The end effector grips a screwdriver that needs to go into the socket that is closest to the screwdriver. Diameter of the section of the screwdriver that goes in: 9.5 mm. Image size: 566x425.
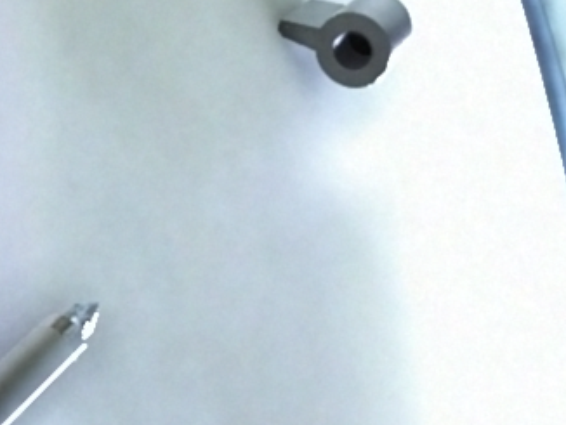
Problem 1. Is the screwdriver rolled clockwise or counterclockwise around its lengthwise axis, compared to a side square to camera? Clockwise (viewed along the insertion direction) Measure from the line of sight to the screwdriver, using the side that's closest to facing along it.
Counterclockwise
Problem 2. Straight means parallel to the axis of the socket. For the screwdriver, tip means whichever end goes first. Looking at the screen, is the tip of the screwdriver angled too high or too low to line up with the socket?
Too high
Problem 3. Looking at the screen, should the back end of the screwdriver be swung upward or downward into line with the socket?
upward
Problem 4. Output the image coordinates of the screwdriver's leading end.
(97, 303)
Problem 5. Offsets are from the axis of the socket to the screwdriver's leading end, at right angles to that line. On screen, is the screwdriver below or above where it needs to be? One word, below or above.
below
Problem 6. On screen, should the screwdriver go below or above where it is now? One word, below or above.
above
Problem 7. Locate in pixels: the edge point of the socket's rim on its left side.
(333, 47)
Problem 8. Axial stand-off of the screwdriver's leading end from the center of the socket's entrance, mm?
182 mm
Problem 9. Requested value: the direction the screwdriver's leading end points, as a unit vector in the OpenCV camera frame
[0.51, -0.44, 0.74]
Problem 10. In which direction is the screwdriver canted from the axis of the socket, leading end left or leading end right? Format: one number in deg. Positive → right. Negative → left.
4
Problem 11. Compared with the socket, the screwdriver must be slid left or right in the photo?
Right
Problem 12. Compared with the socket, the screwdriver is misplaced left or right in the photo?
Left
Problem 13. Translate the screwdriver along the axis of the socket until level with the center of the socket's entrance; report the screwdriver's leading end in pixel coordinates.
(338, 65)
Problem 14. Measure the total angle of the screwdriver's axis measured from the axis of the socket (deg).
7°
